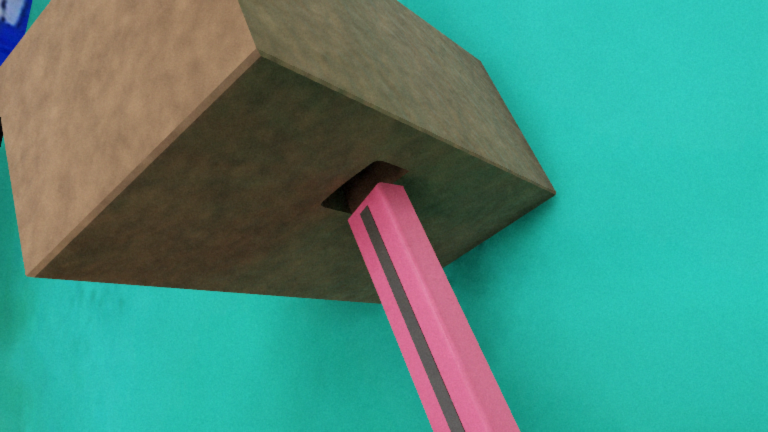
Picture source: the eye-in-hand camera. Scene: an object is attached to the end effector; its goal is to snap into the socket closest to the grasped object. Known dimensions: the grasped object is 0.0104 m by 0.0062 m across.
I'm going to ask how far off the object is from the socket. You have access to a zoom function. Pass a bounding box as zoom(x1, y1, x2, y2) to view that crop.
zoom(240, 130, 490, 380)
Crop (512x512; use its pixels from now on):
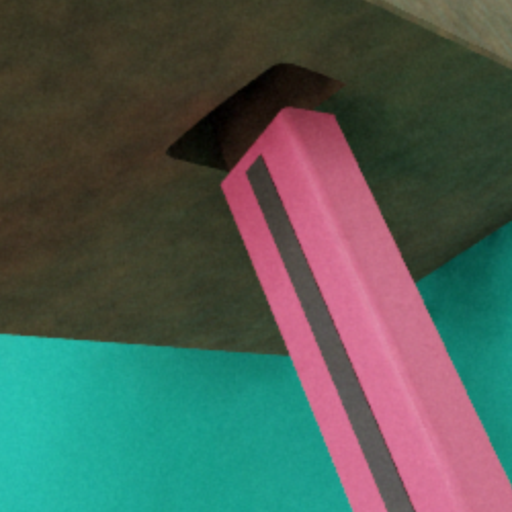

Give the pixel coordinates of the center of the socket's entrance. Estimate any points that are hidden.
(252, 118)

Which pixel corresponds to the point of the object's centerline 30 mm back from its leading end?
(408, 455)

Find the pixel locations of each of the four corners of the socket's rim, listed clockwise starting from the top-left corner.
(156, 154), (278, 58), (347, 83), (230, 172)

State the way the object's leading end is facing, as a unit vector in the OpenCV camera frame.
[-0.34, -0.77, 0.54]

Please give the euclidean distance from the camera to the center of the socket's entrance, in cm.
11.8 cm

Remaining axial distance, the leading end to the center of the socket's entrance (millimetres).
3 mm

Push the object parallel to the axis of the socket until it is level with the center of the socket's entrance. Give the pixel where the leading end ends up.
(262, 123)

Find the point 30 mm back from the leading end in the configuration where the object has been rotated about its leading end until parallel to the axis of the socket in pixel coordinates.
(412, 469)

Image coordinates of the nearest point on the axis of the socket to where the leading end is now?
(264, 144)

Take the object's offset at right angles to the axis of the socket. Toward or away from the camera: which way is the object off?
Away from the camera

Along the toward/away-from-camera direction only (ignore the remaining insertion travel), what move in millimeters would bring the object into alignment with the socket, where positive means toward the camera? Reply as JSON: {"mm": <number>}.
{"mm": 2}

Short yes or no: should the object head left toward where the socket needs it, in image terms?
Yes

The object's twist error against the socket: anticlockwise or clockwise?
The twist error is anticlockwise.

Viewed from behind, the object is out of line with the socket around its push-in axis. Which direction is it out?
Counterclockwise

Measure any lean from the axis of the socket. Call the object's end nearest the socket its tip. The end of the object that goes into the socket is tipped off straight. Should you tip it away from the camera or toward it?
toward

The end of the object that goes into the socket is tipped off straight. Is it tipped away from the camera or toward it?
away
